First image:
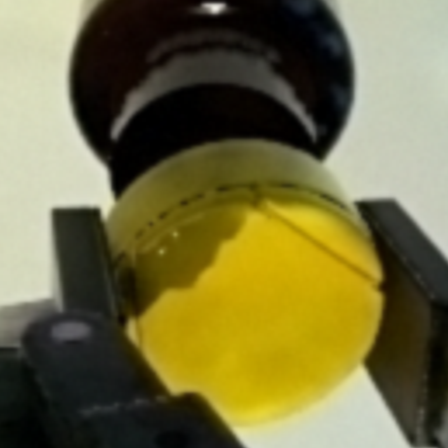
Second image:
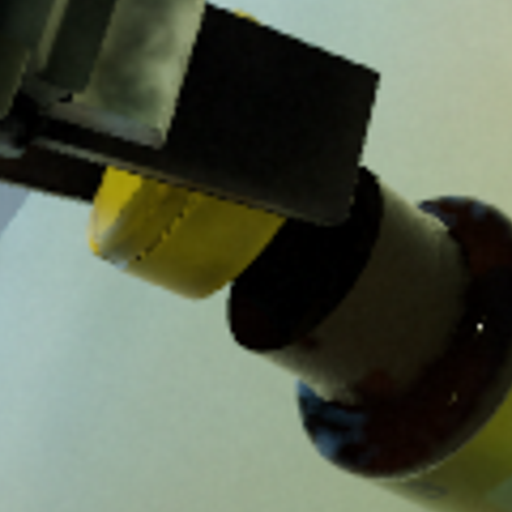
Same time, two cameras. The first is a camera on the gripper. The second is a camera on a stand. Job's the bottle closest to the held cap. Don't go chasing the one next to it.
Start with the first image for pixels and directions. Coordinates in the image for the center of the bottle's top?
(214, 174)
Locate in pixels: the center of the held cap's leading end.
(227, 254)
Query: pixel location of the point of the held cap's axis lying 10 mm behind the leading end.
(240, 297)
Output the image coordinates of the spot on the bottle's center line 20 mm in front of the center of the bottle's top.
(215, 257)
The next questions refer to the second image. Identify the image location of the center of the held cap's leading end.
(256, 178)
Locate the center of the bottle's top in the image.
(302, 252)
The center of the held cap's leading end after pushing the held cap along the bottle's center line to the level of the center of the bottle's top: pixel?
(311, 217)
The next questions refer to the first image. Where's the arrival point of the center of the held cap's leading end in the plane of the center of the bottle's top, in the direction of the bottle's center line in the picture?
(226, 206)
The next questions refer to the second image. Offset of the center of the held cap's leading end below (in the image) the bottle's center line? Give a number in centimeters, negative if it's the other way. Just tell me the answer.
-0.51
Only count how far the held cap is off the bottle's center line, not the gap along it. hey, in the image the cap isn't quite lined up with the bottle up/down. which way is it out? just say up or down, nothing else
up
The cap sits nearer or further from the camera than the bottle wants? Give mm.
Further, 3.9 mm.
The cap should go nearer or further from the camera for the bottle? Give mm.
Nearer, 3.9 mm.
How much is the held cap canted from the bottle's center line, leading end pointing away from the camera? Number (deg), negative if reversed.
-9
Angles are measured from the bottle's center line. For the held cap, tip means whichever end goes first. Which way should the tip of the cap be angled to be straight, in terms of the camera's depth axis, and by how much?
Away from the camera, 9°
